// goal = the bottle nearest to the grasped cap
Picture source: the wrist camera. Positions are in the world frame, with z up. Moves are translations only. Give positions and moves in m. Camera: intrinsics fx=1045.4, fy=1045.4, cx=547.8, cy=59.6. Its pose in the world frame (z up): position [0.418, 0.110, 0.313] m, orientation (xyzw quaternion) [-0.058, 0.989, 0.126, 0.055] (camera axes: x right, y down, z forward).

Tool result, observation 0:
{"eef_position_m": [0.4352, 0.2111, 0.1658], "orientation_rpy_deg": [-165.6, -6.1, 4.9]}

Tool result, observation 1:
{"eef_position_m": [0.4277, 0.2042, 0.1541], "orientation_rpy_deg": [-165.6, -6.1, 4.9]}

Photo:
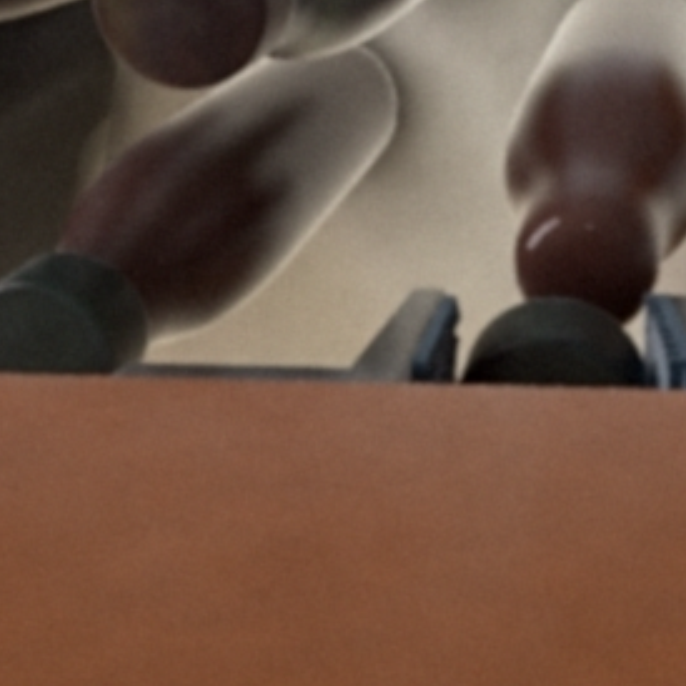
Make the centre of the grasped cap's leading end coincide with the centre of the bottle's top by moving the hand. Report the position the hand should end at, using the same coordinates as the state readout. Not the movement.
[0.4257, 0.1897, 0.1441]
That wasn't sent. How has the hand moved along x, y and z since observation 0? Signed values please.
[-0.0075, -0.0069, -0.0117]
